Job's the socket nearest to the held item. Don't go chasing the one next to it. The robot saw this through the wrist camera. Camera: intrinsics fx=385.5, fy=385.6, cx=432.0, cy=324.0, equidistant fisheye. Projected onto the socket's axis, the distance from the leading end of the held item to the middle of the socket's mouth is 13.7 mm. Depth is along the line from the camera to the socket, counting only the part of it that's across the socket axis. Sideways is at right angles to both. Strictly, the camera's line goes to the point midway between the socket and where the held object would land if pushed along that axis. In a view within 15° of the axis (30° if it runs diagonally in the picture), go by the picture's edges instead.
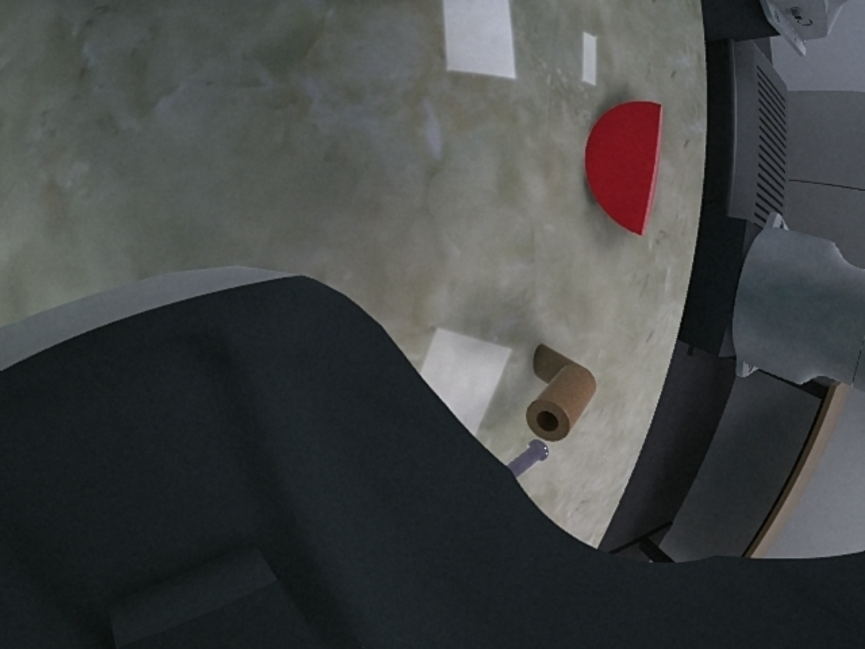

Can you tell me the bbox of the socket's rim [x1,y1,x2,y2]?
[536, 410, 558, 431]
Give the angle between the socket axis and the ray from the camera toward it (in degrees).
41
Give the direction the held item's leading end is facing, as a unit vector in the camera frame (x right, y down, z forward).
[0.76, -0.27, 0.59]
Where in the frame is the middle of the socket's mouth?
(547, 421)
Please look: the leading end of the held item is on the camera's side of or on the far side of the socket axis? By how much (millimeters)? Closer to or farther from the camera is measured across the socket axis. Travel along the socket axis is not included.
2.4 mm to the far side
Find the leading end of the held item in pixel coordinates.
(540, 448)
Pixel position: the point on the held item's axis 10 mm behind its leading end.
(526, 459)
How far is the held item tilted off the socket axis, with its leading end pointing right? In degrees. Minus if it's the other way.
+10
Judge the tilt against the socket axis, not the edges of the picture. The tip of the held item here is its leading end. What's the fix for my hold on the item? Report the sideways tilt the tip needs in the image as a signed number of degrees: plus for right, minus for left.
-10°
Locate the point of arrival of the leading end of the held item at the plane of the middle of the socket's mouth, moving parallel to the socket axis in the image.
(553, 431)
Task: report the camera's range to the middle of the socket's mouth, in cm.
17.7 cm
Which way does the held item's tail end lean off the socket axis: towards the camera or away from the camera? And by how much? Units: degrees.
4 degrees away
